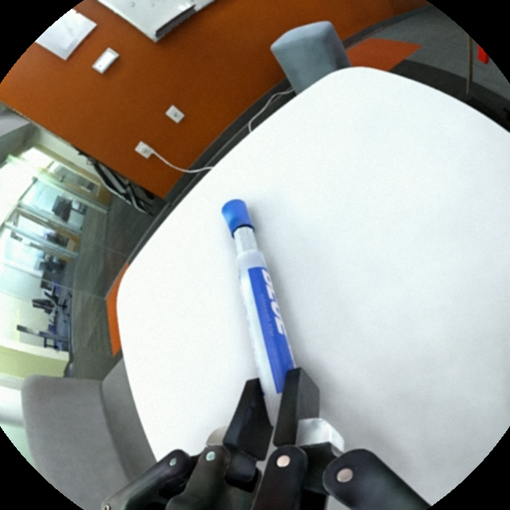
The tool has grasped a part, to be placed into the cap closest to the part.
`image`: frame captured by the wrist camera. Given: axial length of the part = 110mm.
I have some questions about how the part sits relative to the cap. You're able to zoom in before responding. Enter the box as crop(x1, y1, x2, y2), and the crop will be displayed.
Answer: crop(200, 200, 300, 300)
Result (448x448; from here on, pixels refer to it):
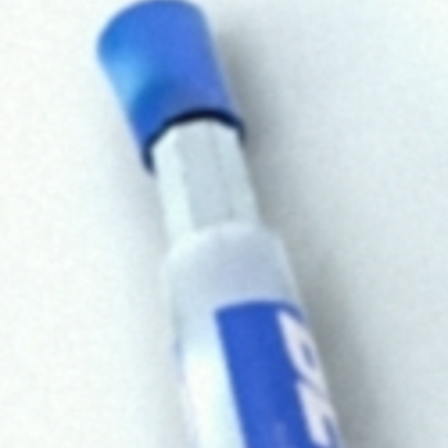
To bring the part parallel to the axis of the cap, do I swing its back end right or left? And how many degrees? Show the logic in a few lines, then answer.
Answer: Leading end at (195, 150)
30 mm back along its center line: (239, 332)
If it were straight, that would be at (263, 325)
The difference has a component of 25.4 px left
At about 7.98 px/mm, that's 25.4 / 7.98 = 3.2 mm
Its back end leans asin(3.2 / 30) = 6° that way, so its leading end points right
Answer: right, 6°
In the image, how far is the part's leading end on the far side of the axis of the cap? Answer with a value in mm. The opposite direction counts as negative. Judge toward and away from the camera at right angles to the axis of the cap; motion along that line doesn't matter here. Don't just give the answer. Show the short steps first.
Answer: Leading end at (195, 150), cap at (193, 145)
Gap along the axis ≈ 2.1 mm
Pushed straight in, it lands at (191, 139)
Its miss has a component of 6.7 px to the near side
Scale that way ≈ 4.37 px/mm
Offset = 6.7 / 4.37 = 1.5 mm
Answer: -1.5
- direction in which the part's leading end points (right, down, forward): [-0.21, -0.81, 0.54]
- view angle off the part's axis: 51°
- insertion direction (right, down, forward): [-0.31, -0.79, 0.53]
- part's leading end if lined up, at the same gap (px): (197, 156)
